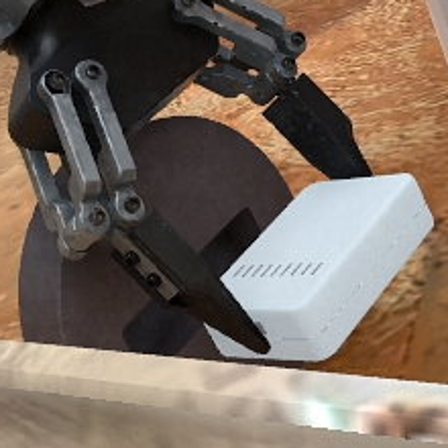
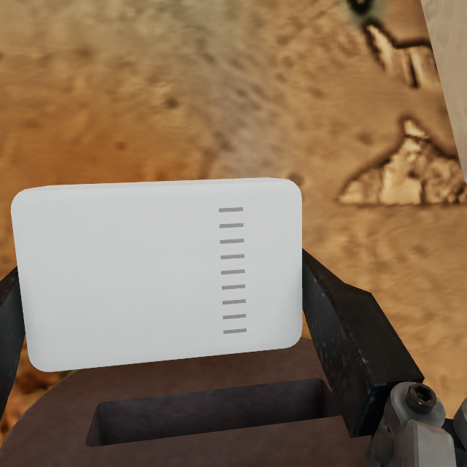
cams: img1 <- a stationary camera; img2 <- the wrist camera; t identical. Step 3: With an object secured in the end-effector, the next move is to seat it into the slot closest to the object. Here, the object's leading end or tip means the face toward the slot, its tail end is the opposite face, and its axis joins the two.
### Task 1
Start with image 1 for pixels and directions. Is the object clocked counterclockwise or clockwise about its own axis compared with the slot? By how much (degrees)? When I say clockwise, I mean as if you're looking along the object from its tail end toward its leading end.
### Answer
counterclockwise, 1 deg
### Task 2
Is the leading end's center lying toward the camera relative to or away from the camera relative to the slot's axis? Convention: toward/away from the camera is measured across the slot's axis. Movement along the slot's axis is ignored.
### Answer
away
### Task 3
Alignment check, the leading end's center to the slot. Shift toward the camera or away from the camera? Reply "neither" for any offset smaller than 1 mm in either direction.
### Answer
toward
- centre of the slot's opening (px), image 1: (200, 289)
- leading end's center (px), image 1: (264, 265)
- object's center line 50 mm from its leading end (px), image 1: (371, 262)
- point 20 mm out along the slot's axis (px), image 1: (238, 288)
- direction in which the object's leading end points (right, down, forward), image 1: [-0.71, 0.07, 0.70]
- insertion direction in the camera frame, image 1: [-0.71, 0.09, 0.70]
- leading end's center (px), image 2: (172, 346)
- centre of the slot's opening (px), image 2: (216, 408)
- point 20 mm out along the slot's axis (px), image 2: (213, 352)
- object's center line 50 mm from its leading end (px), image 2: (163, 188)
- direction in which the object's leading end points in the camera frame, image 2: [0.03, 0.99, 0.16]
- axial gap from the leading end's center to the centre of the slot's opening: 23.9 mm
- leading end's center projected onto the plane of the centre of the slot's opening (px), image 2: (177, 414)
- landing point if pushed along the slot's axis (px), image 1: (219, 267)
